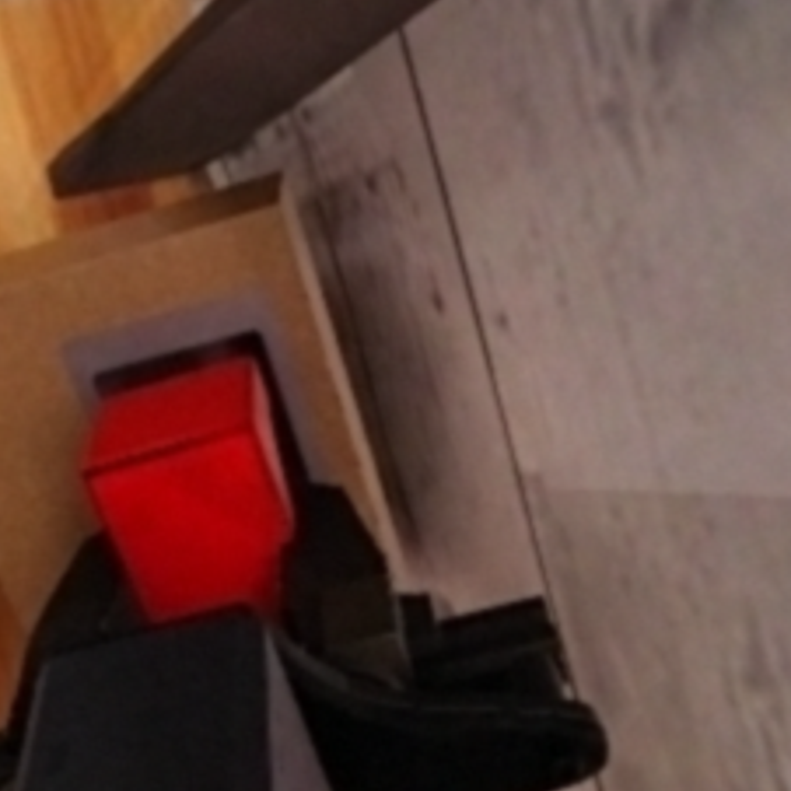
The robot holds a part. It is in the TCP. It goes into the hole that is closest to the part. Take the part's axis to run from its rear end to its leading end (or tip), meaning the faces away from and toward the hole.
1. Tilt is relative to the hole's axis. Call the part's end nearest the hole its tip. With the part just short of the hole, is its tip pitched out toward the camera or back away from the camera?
Back away from the camera
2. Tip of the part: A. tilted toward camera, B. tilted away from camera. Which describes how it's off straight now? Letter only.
B
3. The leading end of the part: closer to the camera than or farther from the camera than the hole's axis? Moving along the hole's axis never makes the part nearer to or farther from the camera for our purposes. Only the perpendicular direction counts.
closer
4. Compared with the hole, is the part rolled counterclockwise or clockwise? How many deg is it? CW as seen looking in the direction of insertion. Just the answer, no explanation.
0°
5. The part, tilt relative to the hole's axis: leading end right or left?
left
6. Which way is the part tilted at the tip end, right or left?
Left
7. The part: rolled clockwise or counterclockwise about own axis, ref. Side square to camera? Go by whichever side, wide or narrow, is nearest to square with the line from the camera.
counterclockwise
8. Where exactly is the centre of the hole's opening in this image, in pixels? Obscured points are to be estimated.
(227, 496)
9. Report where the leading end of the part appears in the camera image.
(229, 517)
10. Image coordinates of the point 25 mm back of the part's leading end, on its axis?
(225, 587)
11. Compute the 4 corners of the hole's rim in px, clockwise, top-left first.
(90, 374), (259, 328), (352, 607), (199, 642)
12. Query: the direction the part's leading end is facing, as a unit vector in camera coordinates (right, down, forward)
[0.00, -0.40, 0.92]
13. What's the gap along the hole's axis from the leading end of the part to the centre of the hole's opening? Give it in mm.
13.3 mm
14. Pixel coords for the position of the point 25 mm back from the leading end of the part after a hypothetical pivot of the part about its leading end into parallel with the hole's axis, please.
(218, 592)
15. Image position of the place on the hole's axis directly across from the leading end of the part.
(221, 530)
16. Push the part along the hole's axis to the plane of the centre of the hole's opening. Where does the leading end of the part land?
(234, 483)
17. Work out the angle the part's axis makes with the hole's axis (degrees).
4°
